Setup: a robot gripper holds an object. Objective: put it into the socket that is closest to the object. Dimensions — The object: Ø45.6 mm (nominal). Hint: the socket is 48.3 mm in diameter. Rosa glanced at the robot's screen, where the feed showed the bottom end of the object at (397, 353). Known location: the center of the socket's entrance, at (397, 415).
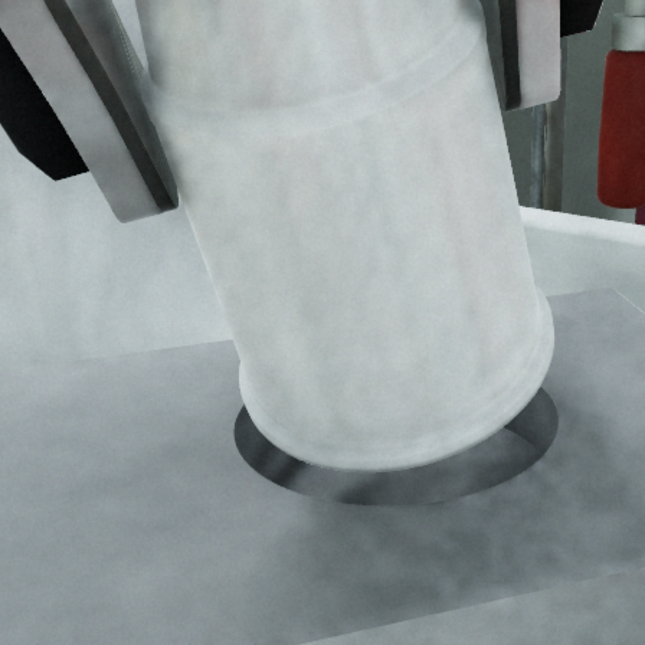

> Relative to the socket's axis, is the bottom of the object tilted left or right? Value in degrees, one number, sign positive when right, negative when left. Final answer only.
10
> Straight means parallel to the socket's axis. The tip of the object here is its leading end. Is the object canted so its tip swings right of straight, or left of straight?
Right
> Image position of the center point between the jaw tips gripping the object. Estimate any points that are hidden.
(332, 127)
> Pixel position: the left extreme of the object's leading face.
(244, 379)
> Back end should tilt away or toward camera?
away
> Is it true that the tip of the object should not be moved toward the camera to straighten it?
No
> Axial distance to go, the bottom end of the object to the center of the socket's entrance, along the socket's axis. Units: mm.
10.7 mm
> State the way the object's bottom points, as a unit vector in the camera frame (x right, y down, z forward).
[0.15, 0.68, 0.72]
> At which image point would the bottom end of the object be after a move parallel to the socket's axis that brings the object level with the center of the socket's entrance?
(400, 418)
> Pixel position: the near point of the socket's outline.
(401, 505)
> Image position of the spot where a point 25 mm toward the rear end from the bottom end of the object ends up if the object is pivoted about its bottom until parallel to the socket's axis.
(390, 183)
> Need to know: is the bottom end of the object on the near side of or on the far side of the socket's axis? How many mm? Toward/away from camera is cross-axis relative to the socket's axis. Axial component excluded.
0.7 mm to the near side
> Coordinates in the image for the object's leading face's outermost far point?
(386, 259)
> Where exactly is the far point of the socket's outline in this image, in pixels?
(394, 348)
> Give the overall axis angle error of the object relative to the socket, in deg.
19
